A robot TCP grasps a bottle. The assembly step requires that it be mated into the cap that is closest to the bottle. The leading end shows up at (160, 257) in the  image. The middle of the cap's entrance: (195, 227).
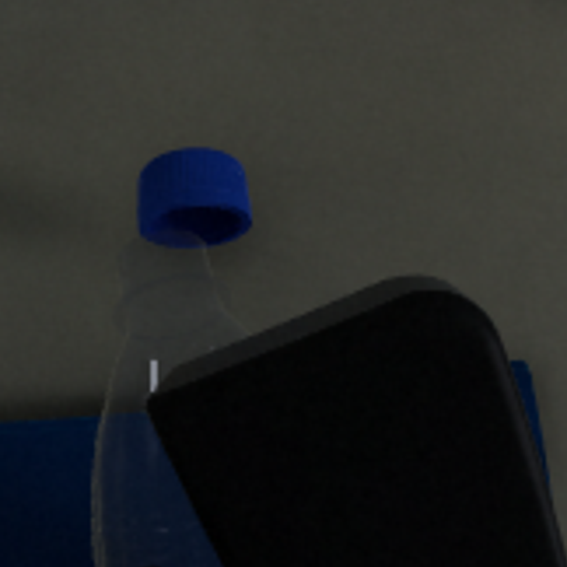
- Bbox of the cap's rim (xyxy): [148, 206, 242, 245]
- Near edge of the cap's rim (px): (195, 206)
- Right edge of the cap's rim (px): (242, 224)
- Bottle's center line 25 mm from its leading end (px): (179, 336)
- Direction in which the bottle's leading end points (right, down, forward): [-0.22, -0.81, 0.55]
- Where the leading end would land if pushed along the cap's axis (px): (159, 233)
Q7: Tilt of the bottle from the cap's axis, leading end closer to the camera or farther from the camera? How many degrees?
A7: Farther, 13 deg
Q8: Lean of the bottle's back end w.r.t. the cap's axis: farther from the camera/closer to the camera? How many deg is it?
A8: Closer, 13 deg
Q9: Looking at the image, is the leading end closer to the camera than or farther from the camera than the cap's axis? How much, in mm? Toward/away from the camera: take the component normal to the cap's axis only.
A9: Unclear from this view: somewhere between 4.0 mm closer and 7.0 mm farther. A closer look or another angle would help.
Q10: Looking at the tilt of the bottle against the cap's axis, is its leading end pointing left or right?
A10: Left
